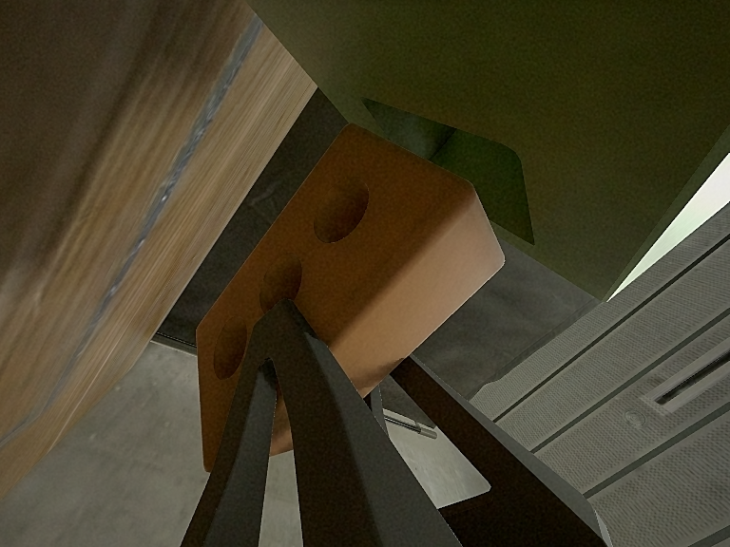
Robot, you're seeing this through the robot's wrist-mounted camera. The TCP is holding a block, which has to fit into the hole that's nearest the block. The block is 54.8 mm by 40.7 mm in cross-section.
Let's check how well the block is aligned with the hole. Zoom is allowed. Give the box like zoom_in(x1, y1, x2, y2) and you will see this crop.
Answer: zoom_in(340, 0, 730, 390)
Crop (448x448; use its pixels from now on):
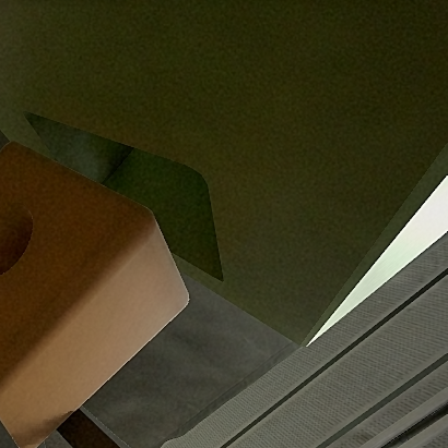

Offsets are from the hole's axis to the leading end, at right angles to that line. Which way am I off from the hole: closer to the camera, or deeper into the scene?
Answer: Closer to the camera.

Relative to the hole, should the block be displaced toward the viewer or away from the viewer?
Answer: Away from the viewer

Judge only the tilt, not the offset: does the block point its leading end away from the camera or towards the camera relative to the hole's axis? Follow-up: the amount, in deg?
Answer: 0°

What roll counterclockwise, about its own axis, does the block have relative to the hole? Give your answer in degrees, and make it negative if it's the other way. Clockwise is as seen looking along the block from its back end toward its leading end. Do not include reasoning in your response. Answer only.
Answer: 1

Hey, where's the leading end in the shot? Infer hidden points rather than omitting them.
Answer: [100, 213]

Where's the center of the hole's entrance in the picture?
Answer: [119, 194]

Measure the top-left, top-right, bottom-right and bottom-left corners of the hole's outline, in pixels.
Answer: [18, 108], [205, 171], [224, 283], [88, 203]

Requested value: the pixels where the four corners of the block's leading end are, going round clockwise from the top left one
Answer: [10, 135], [158, 206], [194, 295], [77, 216]

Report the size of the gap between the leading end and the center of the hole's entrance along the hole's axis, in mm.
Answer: 8 mm

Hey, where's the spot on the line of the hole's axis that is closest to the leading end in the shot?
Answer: [100, 217]

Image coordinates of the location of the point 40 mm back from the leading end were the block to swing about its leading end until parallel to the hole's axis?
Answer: [8, 321]

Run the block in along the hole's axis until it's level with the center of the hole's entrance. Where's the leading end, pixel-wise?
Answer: [121, 189]
